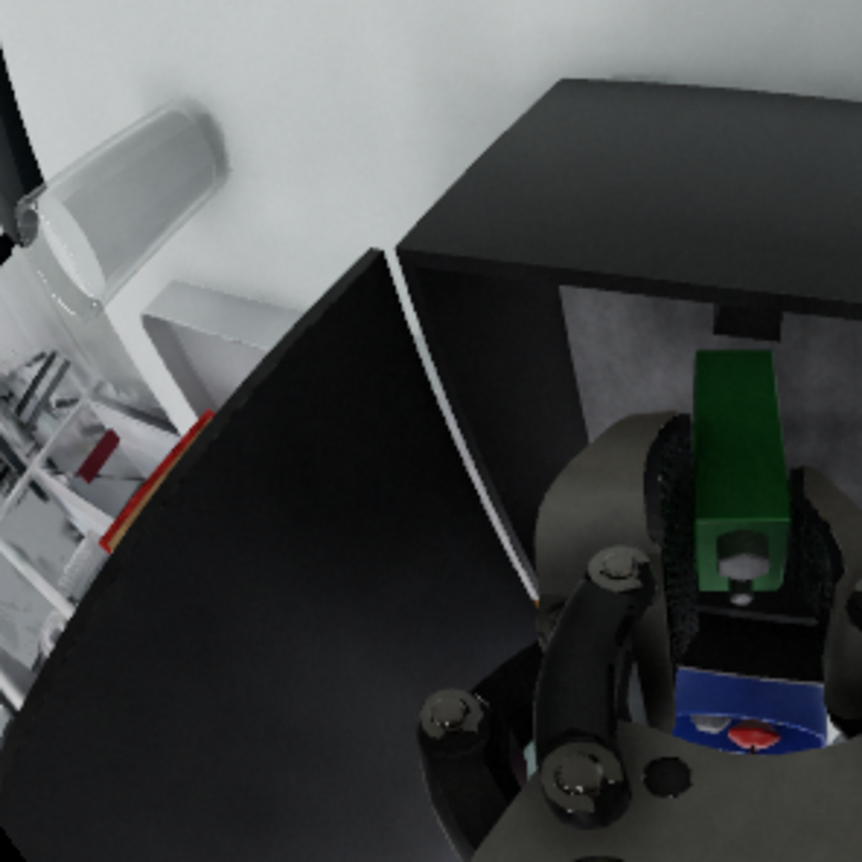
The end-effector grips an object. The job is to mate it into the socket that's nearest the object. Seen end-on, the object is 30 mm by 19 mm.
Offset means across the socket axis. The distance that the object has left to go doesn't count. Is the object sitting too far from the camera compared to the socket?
Yes

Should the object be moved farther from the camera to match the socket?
No

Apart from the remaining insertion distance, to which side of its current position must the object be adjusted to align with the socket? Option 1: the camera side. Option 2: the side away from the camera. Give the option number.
1

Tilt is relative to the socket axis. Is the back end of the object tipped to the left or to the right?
right

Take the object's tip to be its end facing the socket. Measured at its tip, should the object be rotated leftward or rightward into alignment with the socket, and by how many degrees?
Rightward, 10°

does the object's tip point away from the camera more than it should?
yes
